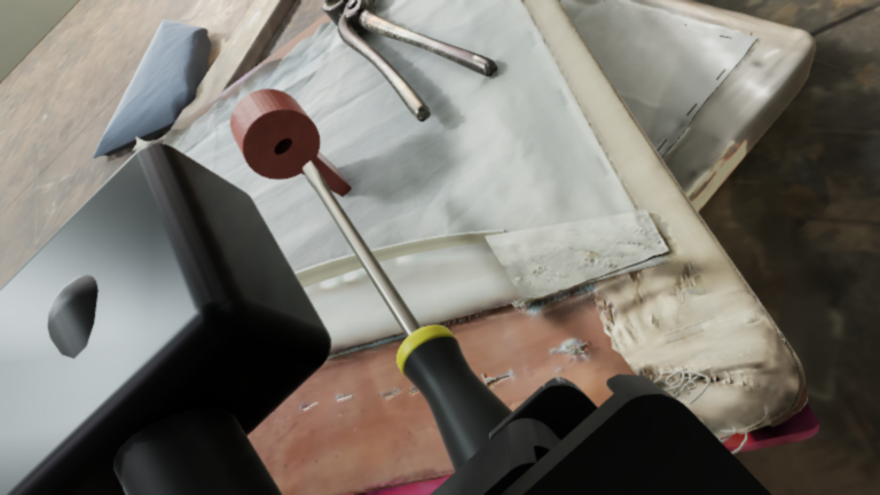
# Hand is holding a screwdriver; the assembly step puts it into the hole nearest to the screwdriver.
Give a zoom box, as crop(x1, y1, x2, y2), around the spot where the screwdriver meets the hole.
crop(230, 90, 350, 210)
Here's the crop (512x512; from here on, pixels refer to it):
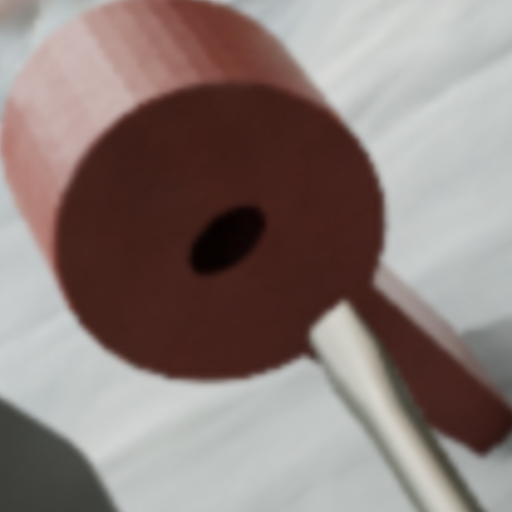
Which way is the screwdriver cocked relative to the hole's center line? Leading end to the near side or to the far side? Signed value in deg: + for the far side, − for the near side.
1
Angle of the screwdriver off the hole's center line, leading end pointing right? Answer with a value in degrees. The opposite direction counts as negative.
1
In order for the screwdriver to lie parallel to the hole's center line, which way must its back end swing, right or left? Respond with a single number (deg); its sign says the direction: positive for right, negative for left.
1
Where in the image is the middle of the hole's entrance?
(227, 240)
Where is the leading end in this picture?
(327, 319)
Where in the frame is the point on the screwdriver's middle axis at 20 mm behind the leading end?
(372, 390)
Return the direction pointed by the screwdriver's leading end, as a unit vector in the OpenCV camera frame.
[-0.49, -0.60, 0.64]
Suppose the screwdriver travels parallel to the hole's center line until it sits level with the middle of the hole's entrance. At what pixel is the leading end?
(266, 228)
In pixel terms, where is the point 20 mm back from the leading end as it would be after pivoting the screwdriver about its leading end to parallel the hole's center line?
(375, 390)
